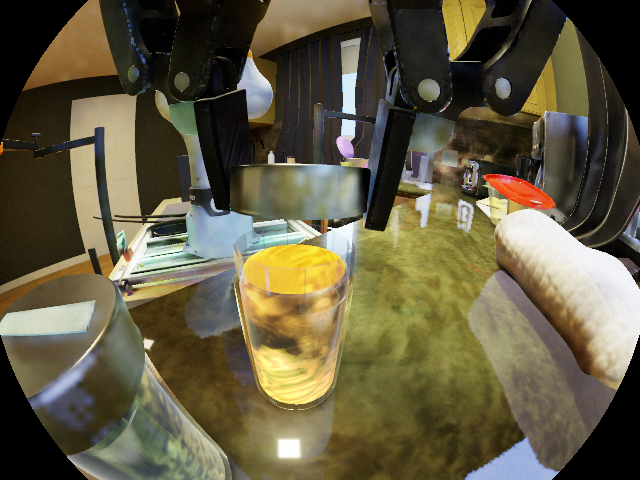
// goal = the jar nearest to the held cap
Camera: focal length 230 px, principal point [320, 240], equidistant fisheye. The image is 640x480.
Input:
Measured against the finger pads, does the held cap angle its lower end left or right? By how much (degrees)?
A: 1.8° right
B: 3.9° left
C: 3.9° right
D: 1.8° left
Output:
C

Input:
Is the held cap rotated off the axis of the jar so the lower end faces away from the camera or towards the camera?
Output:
towards

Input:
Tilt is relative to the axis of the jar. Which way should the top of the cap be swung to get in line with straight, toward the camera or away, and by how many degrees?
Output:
Toward the camera, 2.3°

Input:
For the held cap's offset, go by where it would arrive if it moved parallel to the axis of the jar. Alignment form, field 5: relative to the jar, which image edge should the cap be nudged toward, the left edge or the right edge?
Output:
Left edge

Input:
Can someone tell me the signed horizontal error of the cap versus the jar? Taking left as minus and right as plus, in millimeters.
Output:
+1.6 mm

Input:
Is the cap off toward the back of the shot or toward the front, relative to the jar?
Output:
Toward the back

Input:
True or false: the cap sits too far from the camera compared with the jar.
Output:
True
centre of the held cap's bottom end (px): [298, 204]
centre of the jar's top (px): [293, 240]
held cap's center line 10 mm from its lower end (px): [299, 173]
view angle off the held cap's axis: 80.8°
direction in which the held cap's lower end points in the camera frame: [-0.04, 0.95, 0.31]
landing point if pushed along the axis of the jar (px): [298, 235]
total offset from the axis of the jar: 4.7 mm
